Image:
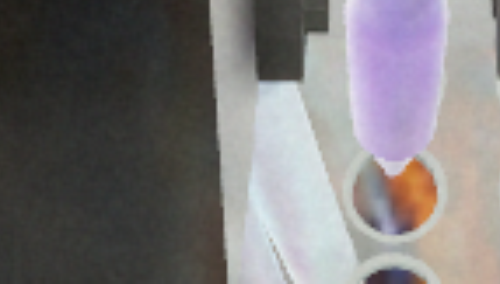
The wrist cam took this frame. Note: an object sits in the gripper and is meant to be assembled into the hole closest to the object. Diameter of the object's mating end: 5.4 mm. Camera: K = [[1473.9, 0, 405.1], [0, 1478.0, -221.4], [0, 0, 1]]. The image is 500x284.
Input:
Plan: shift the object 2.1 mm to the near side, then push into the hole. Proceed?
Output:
No. Swing the object's upper end 6° to the near side, pivoting on its leading end. Then make that move, and slide it straight in.
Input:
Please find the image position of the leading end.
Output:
[393, 172]
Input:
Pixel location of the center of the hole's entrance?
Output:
[394, 190]
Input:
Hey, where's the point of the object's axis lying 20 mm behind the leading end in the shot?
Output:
[394, 106]
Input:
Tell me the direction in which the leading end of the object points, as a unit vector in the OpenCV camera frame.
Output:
[-0.02, 0.61, 0.79]
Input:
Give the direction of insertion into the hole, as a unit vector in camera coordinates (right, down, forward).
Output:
[-0.01, 0.51, 0.86]
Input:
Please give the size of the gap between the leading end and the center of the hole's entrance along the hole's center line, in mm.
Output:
0.7
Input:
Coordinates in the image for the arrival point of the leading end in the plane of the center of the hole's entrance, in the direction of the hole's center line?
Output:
[393, 174]
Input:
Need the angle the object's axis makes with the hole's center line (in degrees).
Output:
7
